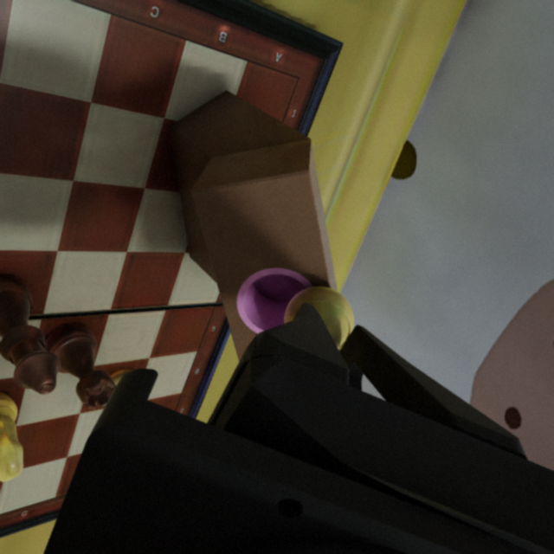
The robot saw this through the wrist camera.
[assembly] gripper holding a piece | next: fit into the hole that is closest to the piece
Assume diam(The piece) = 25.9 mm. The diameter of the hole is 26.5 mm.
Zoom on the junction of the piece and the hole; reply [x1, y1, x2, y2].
[130, 160, 410, 440]
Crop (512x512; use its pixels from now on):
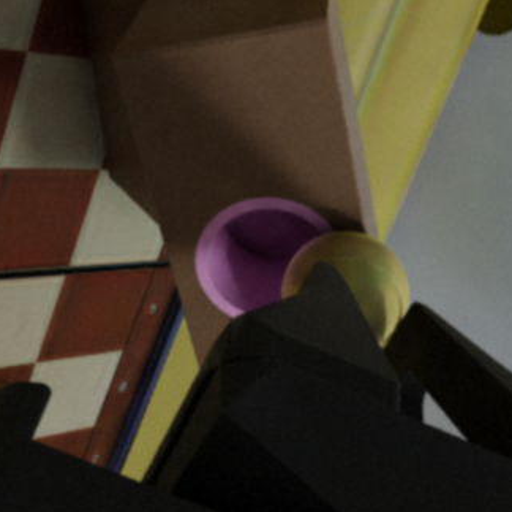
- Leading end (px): (345, 282)
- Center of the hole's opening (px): (269, 264)
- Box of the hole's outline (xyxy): [207, 208, 332, 317]
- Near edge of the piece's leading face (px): (350, 228)
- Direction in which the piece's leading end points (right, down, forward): [0.09, -0.44, 0.89]
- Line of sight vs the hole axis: 31°
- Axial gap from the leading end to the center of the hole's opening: 3.4 mm
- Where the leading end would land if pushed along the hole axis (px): (345, 274)
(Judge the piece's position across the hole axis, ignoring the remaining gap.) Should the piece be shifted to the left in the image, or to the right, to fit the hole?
It should be shifted to the left.
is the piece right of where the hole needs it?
yes
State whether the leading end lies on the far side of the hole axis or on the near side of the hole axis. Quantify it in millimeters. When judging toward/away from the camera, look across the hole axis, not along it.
Far side, 1.0 mm
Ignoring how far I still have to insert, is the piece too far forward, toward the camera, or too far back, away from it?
It's too far back.
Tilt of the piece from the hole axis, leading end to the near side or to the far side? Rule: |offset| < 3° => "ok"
ok
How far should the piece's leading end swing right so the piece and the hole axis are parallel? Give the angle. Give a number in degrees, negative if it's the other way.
-1
